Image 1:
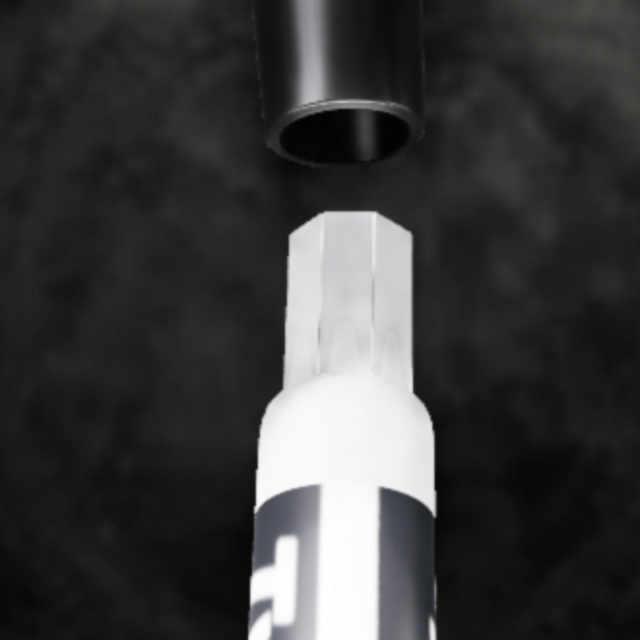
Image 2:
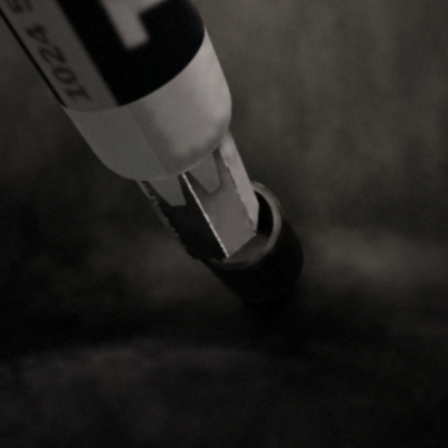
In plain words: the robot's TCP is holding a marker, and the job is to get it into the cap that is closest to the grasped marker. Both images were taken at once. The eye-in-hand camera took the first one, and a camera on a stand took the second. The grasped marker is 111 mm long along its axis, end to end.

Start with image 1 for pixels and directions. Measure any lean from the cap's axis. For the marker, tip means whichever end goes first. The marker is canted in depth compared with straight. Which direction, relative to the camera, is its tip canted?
Away from the camera

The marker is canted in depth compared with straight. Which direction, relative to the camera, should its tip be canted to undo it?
Toward the camera

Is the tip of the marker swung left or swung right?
It's swung right.

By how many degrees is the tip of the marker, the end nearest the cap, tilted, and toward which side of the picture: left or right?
3.9° to the right

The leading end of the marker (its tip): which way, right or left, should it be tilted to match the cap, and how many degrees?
Left, 3.9°

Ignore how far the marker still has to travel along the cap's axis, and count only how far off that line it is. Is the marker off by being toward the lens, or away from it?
Away from the lens, 3.1 mm.
